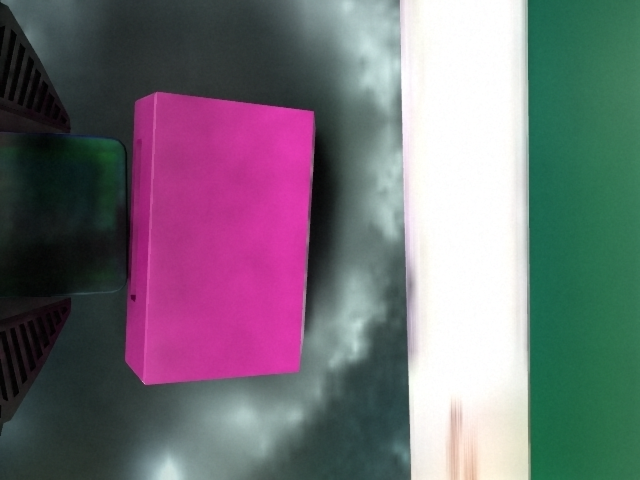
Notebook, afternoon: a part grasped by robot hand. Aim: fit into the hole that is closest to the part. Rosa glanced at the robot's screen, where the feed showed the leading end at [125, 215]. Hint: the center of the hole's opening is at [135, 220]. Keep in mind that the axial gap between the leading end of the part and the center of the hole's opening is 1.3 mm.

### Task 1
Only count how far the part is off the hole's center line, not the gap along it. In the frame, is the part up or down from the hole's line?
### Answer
It's up from the line in the frame.
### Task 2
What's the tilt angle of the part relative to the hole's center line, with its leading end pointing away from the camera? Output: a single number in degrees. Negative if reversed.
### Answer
1
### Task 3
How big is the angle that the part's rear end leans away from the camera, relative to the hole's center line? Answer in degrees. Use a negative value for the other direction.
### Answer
-1
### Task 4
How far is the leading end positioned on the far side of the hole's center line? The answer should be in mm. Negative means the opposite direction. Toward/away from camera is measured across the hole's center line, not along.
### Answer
9
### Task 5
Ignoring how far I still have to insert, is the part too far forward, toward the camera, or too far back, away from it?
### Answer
It's too far back.
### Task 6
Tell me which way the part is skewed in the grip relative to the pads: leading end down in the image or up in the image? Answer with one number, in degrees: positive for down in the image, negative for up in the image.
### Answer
0
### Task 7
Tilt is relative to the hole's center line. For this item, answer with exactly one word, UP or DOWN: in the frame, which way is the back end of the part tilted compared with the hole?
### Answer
DOWN
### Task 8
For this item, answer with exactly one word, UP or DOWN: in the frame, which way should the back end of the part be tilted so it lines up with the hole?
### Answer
UP
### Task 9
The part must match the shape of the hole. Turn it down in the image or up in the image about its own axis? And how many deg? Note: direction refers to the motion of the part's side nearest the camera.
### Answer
Down, 3°
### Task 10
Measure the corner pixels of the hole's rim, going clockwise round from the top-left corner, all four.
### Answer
[136, 139], [141, 138], [135, 302], [130, 298]
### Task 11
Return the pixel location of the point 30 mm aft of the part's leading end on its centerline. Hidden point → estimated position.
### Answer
[25, 215]
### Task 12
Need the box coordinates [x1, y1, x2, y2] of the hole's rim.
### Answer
[130, 138, 141, 302]
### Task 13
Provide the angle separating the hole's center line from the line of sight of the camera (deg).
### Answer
77°
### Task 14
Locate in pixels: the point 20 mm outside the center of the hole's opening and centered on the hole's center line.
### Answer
[68, 218]
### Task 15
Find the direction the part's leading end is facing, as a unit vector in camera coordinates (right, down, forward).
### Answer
[0.87, -0.01, 0.49]
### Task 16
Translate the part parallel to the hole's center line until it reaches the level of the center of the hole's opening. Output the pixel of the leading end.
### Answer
[129, 215]
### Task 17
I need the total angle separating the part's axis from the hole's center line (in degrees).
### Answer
2°
